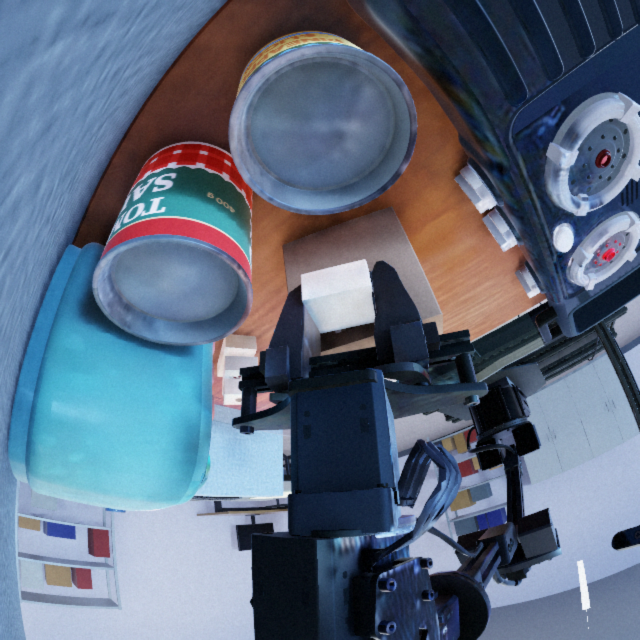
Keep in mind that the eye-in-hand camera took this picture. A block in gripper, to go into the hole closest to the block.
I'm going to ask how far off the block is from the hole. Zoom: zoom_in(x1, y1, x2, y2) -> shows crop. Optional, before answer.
zoom_in(250, 240, 430, 420)
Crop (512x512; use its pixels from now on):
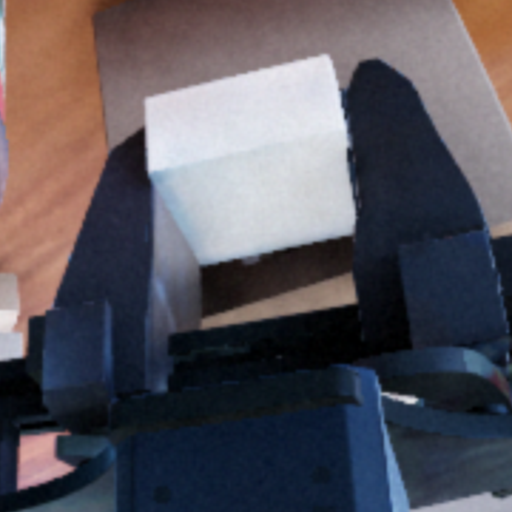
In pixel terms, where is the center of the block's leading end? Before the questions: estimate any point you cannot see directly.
(279, 213)
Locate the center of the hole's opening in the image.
(318, 201)
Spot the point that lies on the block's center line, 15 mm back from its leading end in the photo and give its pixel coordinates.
(260, 164)
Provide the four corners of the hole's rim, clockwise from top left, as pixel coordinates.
(228, 192), (389, 139), (414, 211), (243, 266)
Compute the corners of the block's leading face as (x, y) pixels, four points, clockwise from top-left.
(194, 196), (356, 160), (371, 231), (200, 267)
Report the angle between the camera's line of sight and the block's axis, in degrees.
35
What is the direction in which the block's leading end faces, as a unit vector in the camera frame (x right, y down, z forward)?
[0.28, 0.52, 0.81]
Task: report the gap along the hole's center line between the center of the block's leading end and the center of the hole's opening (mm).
2
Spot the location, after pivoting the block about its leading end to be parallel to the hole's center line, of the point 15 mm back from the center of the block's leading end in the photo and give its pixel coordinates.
(256, 167)
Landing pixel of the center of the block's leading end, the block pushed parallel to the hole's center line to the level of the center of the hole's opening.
(282, 218)
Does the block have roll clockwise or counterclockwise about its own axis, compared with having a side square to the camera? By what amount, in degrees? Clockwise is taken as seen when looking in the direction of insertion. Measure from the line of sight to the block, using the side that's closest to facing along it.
11° clockwise
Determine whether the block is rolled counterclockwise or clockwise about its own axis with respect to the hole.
Clockwise
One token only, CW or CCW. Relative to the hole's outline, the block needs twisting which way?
CCW
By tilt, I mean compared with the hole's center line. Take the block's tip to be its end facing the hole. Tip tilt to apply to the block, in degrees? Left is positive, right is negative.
-3°
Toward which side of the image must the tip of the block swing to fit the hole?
Right
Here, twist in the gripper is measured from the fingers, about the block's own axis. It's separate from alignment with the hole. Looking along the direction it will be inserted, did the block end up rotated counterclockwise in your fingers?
Yes
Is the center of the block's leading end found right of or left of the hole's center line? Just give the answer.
Left
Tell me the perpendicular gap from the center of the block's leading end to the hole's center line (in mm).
7
